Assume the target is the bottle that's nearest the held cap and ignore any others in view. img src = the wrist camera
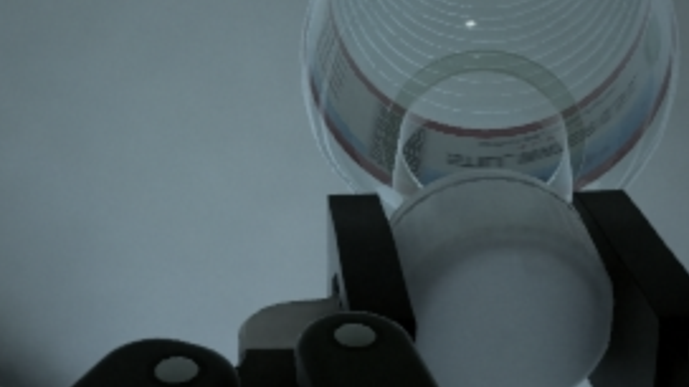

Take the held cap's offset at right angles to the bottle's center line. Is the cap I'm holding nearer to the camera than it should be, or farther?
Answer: It's farther than it should be.

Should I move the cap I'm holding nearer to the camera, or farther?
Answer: I should move it nearer.

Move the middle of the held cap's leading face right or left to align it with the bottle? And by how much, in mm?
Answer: 0.2 mm left

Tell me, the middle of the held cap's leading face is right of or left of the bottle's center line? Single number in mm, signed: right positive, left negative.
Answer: +0.2

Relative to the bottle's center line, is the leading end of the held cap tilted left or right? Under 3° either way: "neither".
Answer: Left

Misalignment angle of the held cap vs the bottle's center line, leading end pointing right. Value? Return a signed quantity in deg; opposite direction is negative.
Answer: -10.2

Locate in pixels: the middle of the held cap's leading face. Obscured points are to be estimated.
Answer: [480, 265]

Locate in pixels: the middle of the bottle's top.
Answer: [482, 147]

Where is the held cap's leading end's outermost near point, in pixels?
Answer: [482, 168]

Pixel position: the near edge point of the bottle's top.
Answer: [484, 52]

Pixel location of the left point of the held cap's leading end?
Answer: [372, 271]

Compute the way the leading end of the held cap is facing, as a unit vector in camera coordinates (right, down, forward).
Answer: [0.01, -0.42, 0.91]

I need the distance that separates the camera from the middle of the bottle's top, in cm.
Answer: 18.8 cm

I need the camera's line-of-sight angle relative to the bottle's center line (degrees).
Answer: 24.4

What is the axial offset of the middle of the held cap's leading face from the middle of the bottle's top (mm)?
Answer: 25.0

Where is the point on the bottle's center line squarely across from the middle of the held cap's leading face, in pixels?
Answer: [480, 226]

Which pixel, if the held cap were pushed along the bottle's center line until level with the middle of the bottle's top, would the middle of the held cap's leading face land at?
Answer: [482, 183]
